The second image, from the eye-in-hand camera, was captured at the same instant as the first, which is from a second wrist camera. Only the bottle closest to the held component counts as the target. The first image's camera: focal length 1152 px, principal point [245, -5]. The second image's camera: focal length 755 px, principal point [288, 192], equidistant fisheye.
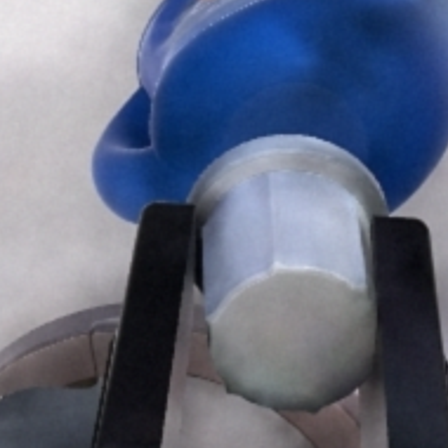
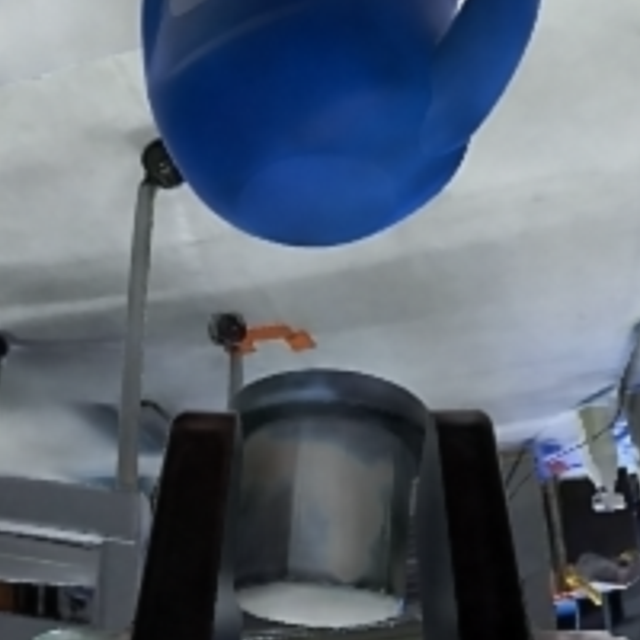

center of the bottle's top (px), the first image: [293, 152]
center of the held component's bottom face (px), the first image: [285, 223]
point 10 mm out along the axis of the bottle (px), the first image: [291, 174]
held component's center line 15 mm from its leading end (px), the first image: [291, 294]
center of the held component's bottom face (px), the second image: [328, 424]
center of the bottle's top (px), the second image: [319, 204]
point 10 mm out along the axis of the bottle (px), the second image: [321, 262]
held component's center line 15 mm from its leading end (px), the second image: [320, 534]
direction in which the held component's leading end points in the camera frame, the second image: [0.09, -0.68, 0.73]
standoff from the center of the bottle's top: 33.1 mm
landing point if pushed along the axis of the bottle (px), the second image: [320, 210]
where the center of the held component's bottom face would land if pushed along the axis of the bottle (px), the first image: [292, 142]
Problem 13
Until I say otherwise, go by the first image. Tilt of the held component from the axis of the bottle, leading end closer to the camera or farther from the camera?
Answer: closer
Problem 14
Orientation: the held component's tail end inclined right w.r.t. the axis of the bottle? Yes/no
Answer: yes
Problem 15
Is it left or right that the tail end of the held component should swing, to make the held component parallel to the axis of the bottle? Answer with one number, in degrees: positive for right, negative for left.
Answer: -5.5
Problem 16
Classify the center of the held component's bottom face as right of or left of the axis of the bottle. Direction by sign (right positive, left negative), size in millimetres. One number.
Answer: -0.2
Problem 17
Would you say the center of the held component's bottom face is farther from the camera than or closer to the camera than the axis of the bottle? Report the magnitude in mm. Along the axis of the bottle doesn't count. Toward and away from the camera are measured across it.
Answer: 1.6 mm closer
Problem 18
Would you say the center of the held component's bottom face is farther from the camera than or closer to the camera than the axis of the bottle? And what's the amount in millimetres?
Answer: 1.6 mm closer
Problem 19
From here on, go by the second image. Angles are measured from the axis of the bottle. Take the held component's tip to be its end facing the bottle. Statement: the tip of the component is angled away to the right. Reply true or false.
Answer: true
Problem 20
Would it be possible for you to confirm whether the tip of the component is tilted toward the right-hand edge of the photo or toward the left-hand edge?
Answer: It is tilted toward the right-hand edge.
